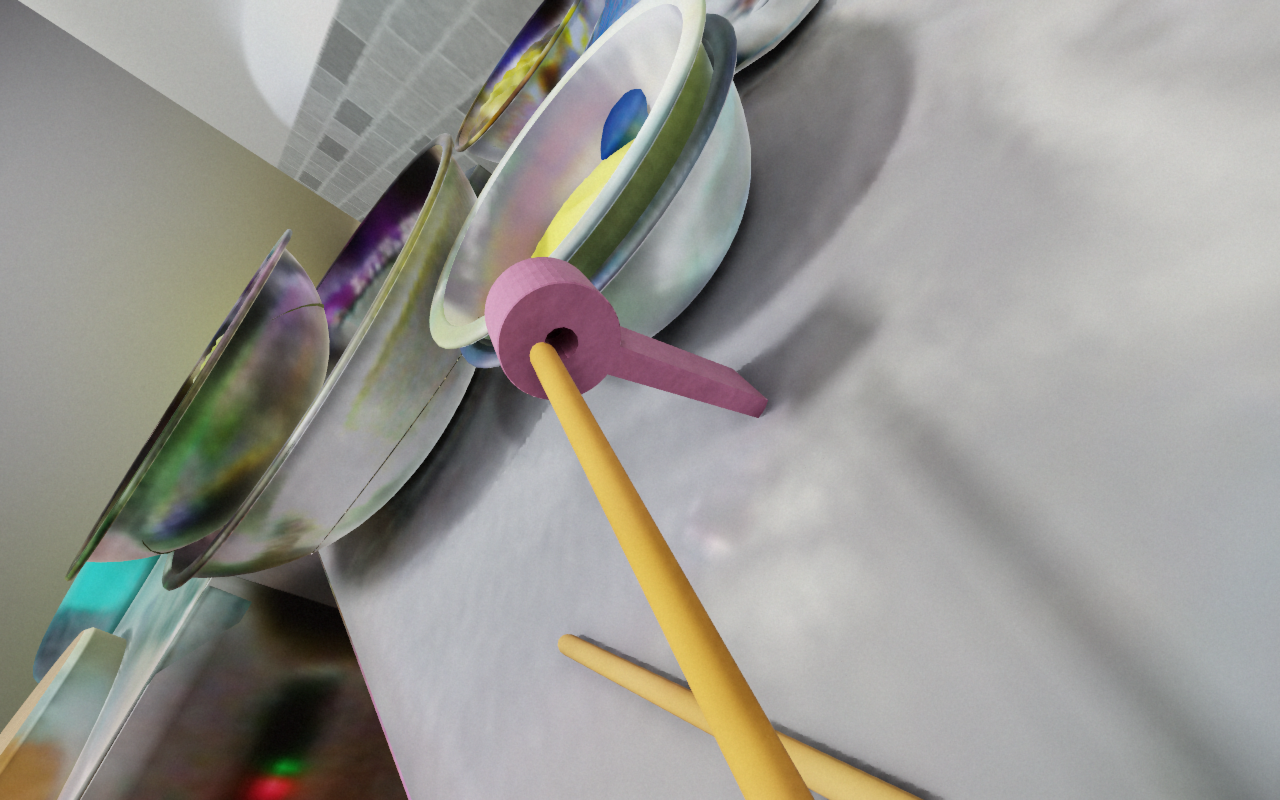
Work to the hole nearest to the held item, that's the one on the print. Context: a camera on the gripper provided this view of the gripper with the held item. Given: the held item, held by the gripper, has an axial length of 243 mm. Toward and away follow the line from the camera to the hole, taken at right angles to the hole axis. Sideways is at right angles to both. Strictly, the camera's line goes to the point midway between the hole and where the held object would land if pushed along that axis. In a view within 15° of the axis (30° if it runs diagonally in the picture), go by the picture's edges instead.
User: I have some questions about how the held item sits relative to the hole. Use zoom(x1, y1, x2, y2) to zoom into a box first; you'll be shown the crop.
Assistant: zoom(470, 250, 630, 410)
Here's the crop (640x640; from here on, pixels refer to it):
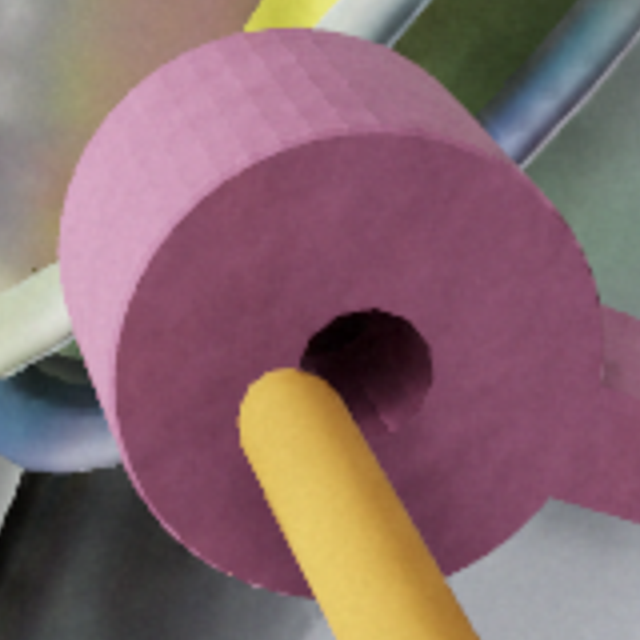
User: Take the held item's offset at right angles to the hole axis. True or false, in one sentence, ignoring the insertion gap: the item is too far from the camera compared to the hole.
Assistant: False, it is not too far from the camera.
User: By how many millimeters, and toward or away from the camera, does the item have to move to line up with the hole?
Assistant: 4.7 mm away from the camera.
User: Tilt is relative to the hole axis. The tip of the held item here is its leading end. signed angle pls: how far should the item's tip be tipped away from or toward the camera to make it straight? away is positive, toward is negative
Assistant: +9.7°
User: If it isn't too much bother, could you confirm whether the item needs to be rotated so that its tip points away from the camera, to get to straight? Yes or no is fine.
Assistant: Yes
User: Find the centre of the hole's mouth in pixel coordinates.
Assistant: (365, 375)
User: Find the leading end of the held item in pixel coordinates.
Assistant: (283, 406)
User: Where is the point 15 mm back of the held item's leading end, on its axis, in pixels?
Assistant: (353, 538)
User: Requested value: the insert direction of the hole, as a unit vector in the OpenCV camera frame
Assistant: [-0.32, -0.43, 0.85]
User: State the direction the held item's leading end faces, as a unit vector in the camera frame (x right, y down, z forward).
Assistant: [-0.38, -0.55, 0.74]
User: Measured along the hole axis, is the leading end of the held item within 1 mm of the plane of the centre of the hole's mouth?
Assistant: No
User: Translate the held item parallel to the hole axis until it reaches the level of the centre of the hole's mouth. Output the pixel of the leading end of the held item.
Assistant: (257, 357)
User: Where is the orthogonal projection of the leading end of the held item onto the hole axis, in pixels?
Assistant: (395, 423)
